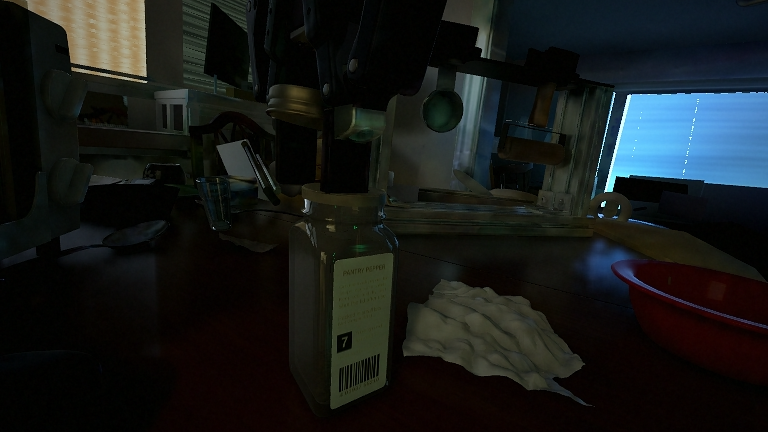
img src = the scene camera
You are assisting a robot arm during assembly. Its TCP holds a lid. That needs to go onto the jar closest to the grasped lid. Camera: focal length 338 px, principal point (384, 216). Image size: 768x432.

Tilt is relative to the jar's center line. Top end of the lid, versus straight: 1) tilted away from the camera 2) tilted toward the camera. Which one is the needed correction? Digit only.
2
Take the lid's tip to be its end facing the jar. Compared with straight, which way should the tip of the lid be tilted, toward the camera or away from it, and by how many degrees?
Away from the camera, 4°
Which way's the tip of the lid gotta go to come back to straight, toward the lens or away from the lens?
Away
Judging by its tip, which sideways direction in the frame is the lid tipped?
Left
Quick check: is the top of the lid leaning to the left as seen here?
No.
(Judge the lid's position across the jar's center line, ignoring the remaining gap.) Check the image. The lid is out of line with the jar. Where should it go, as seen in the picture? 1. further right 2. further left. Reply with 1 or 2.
1
